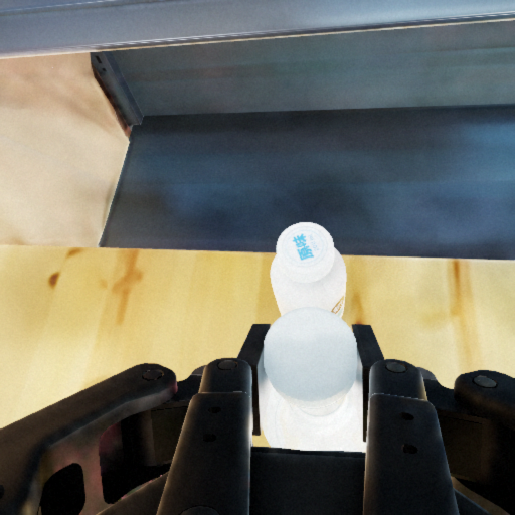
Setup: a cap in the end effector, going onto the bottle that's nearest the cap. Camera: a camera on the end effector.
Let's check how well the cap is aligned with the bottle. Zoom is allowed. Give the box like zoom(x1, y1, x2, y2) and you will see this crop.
zoom(220, 280, 390, 450)
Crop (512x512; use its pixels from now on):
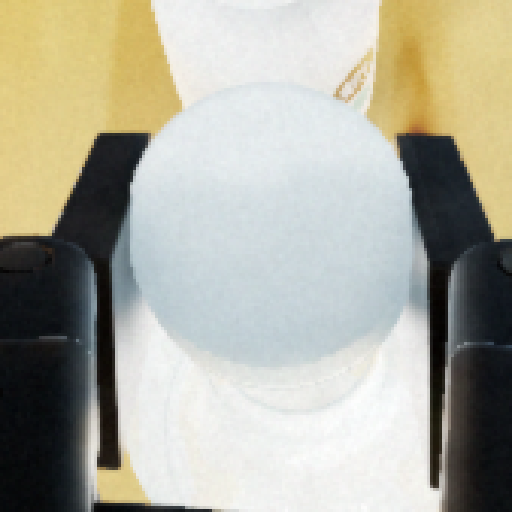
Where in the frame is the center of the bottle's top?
(292, 325)
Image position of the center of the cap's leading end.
(274, 249)
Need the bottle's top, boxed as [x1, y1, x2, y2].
[200, 232, 386, 423]
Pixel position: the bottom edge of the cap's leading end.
(282, 392)
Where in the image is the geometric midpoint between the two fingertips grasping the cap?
(274, 214)
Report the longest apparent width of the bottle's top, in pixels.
193 px
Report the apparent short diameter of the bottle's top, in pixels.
183 px
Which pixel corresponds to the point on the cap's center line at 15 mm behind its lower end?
(267, 213)
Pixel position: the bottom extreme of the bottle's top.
(298, 423)
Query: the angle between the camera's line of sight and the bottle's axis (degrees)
9.5 deg
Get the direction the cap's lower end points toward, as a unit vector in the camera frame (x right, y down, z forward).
[0.16, 0.45, 0.88]
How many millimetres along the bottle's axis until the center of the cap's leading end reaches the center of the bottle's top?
Unclear when looking along the axis: roughly 23 to 42 mm. A side view would help.
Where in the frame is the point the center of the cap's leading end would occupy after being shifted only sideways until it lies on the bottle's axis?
(283, 270)
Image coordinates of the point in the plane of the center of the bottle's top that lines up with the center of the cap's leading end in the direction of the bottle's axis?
(285, 307)
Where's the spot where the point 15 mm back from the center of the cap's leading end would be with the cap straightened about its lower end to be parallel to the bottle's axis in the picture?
(268, 216)
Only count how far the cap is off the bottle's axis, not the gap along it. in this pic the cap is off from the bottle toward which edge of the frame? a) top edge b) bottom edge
a
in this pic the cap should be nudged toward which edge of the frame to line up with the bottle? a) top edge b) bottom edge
b
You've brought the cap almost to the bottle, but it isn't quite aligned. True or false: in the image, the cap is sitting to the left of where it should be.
True
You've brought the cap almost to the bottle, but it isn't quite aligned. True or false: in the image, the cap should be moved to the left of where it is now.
False
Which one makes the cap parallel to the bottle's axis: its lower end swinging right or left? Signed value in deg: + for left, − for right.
0.4
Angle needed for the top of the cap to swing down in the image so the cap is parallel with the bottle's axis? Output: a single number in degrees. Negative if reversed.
0.9
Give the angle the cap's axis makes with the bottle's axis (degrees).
1.0 deg
